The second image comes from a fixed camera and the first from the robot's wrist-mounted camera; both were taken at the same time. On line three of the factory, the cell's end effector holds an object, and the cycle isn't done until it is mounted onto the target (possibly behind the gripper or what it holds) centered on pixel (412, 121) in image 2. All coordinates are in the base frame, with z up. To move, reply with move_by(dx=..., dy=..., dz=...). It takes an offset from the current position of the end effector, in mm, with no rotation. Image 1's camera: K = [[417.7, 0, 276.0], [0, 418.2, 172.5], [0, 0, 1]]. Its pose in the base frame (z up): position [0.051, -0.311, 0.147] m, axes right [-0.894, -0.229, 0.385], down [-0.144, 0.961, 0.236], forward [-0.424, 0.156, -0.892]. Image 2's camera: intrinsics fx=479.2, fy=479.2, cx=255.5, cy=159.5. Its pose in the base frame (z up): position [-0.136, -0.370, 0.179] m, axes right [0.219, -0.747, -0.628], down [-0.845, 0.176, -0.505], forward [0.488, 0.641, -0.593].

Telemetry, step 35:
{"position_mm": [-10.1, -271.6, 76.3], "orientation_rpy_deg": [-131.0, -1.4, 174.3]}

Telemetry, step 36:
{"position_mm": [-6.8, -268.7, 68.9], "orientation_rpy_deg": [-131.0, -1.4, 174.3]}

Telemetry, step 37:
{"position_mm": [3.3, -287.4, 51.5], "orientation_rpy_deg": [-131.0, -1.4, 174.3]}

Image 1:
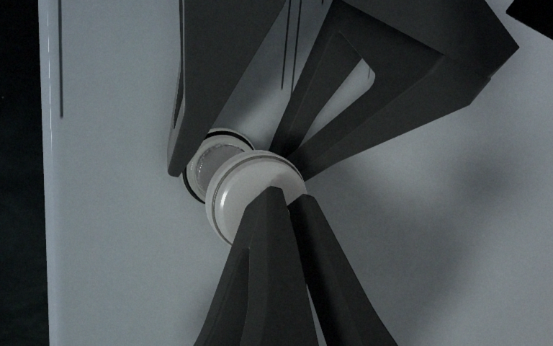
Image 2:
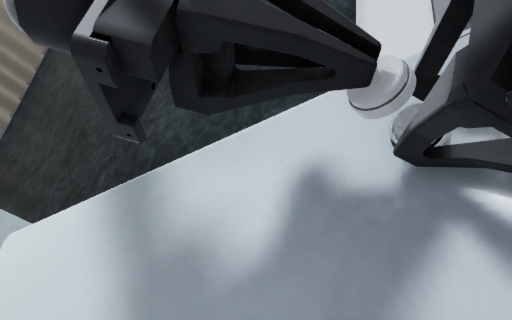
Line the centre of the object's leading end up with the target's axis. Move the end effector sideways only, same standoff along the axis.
move_by(dx=1.4, dy=-1.4, dz=0.0)
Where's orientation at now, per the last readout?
[-131.0, -1.4, 174.3]
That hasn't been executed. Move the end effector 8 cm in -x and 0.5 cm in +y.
move_by(dx=-80.0, dy=5.0, dz=0.0)
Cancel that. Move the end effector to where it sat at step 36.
move_by(dx=-10.1, dy=18.7, dz=17.4)
